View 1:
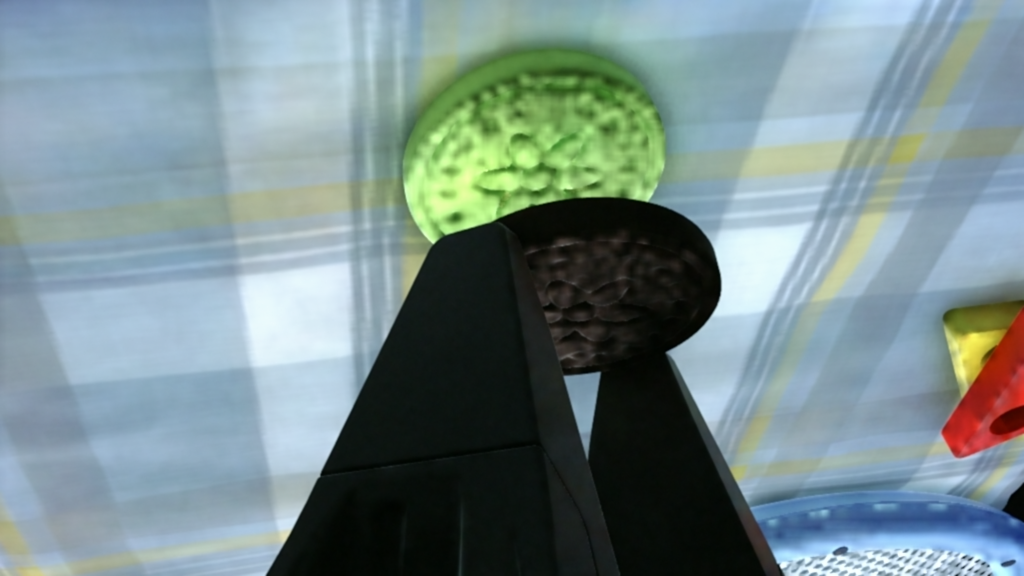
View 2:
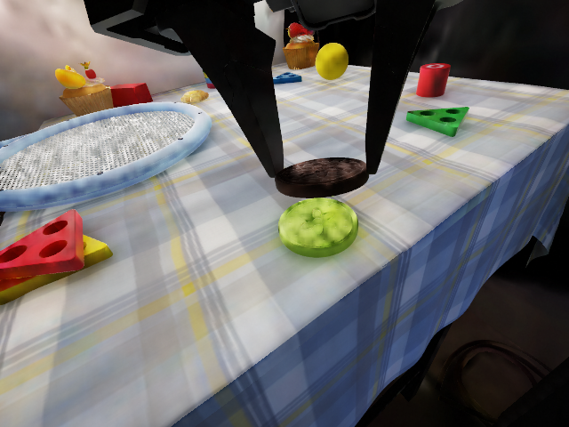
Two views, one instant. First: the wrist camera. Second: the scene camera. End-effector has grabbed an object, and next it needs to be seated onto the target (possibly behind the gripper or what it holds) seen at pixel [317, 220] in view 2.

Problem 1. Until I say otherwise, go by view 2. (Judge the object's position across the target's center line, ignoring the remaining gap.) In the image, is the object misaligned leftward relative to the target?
No
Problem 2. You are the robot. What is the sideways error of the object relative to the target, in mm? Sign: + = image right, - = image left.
+3 mm
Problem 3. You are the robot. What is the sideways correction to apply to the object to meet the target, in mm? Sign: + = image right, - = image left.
-3 mm
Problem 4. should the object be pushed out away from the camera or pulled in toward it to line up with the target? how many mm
pushed out away from the camera, 3 mm
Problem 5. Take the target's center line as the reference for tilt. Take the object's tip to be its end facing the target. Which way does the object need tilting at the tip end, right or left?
Left
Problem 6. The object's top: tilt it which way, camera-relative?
Toward the camera.
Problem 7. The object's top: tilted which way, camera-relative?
Away from the camera.
